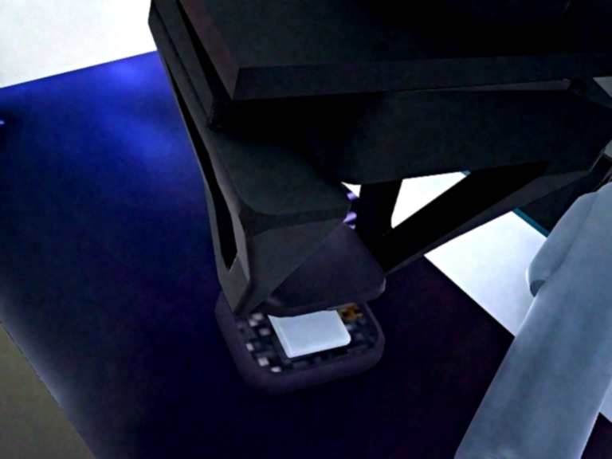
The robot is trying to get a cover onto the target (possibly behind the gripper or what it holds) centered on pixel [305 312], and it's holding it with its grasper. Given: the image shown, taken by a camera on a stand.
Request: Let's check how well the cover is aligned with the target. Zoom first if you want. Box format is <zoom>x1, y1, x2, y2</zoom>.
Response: <zoom>170, 140, 450, 420</zoom>
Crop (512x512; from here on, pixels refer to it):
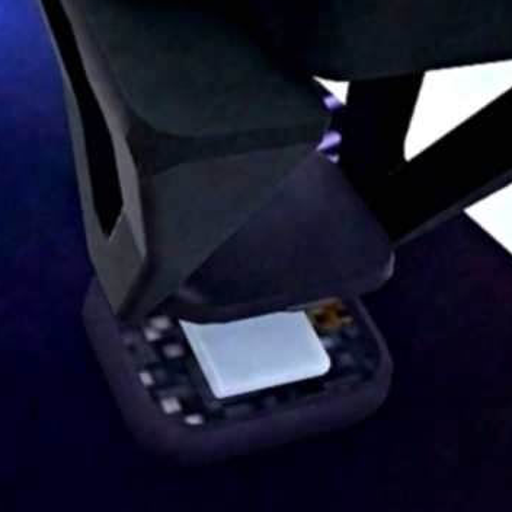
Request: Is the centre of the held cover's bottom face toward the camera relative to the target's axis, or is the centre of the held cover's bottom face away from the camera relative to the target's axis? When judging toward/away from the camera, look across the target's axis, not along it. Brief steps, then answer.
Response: Lower end at [244, 232], target at [247, 315]
Gap along the axis ≈ 9.8 mm
Pushed straight on, it lands at [232, 273]
Its miss has a component of 35.1 px away from the camera
Scale that way ≈ 4.64 px/mm
Offset = 35.1 / 4.64 = 7.6 mm
=> Away
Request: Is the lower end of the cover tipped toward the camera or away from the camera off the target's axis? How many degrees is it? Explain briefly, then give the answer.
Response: Lower end at [244, 232]
10 mm back along its center line: [256, 183]
If it were straight, that would be at [258, 188]
The difference has a component of 3.5 px away from the camera
At about 4.48 px/mm, that's 3.5 / 4.48 = 0.8 mm
Its top leans asin(0.8 / 10) = 5° that way, so its lower end points toward the camera
=> Toward, 5°
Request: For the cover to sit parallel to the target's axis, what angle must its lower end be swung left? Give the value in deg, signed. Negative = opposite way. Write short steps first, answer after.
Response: Lower end at [244, 232]
10 mm back along its center line: [256, 183]
If it were straight, that would be at [258, 188]
The difference has a component of 3.1 px left
At about 6.55 px/mm, that's 3.1 / 6.55 = 0.5 mm
Its top leans asin(0.5 / 10) = 3° that way, so its lower end points right
=> 3
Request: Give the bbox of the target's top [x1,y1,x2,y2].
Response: [161, 248, 336, 389]
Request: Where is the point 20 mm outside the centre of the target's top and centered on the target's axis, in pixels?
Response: [275, 229]
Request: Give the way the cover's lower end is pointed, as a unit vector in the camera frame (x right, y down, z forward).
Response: [-0.18, 0.77, 0.61]
